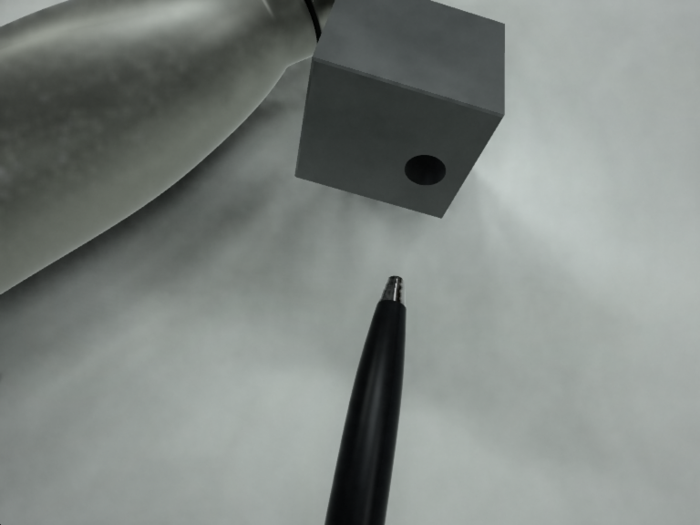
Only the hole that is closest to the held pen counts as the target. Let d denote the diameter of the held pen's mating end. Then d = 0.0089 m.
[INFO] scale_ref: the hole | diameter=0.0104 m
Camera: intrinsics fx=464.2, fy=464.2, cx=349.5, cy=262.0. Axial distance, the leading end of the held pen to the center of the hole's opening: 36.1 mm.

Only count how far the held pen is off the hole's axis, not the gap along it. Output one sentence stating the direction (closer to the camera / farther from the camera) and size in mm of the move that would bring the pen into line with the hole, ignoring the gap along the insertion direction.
Move it 4.1 mm farther from the camera.

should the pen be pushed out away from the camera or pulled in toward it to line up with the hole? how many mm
pushed out away from the camera, 4.1 mm

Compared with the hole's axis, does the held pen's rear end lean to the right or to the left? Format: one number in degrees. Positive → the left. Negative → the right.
1

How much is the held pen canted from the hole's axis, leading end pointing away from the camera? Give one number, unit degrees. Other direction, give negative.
1

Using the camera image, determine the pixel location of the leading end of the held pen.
[396, 279]

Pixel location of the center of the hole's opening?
[425, 170]

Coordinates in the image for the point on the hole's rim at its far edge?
[422, 185]

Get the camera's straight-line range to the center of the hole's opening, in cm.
12.1 cm

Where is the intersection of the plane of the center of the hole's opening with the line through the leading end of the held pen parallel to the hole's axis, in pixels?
[415, 157]

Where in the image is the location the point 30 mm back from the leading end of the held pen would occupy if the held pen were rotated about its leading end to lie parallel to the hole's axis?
[373, 428]
